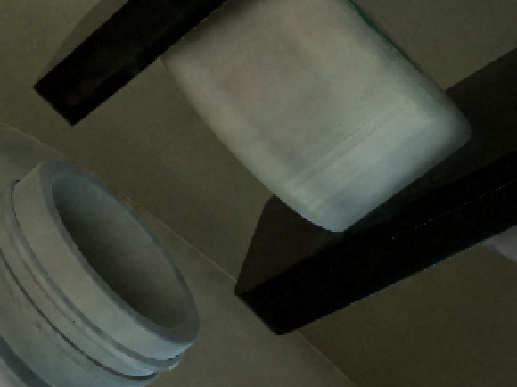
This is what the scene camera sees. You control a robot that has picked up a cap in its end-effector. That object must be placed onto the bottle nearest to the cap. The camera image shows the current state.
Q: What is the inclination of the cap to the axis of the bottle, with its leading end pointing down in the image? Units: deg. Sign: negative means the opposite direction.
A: 0
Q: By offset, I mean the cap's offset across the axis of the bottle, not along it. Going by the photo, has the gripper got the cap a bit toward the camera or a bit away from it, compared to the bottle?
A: A bit away from the camera, 6.6 mm.
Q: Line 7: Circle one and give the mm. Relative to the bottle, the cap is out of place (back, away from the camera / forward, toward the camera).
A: Back, away from the camera, 6.6 mm
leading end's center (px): (243, 127)
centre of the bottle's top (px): (120, 246)
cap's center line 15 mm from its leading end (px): (354, 38)
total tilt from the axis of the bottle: 1°
